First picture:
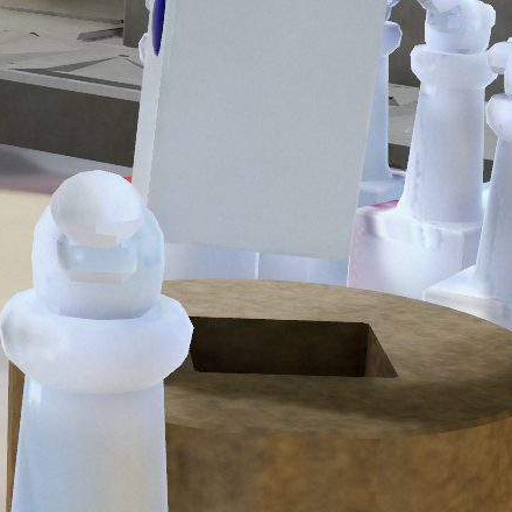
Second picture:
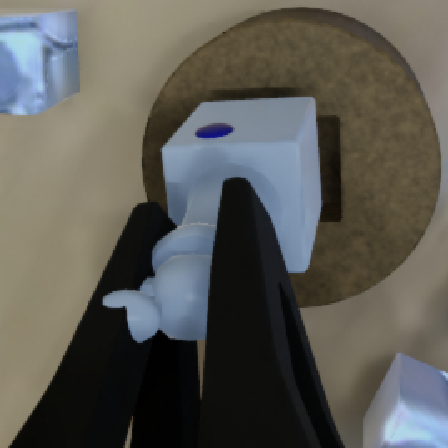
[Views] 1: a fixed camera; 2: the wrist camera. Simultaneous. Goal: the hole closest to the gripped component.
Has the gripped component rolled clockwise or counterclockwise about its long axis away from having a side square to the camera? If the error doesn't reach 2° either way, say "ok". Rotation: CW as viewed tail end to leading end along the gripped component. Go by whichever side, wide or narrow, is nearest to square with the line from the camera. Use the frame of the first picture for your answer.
counterclockwise
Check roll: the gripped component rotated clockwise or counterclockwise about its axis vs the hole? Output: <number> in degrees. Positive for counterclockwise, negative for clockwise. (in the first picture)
1
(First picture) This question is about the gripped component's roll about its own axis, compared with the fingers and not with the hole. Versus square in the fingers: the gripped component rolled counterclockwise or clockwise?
clockwise
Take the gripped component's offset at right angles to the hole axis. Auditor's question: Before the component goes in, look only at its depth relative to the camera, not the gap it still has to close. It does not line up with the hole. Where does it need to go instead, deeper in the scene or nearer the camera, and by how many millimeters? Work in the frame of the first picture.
Deeper in the scene, 4.3 mm
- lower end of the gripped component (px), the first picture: [236, 226]
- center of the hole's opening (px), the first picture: [286, 345]
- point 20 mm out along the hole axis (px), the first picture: [296, 189]
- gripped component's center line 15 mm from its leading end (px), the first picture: [251, 103]
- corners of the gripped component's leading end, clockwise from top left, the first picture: [130, 191], [318, 211], [350, 263], [143, 242]
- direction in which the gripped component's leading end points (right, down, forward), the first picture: [-0.16, 0.93, 0.33]
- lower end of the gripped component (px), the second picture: [261, 154]
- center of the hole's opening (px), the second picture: [285, 169]
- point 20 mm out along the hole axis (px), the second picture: [277, 194]
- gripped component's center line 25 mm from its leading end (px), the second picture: [241, 194]
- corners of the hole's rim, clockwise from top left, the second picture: [228, 118], [339, 114], [342, 221], [234, 221]
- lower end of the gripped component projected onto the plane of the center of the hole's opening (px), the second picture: [269, 138]
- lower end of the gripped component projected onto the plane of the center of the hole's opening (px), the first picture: [229, 351]
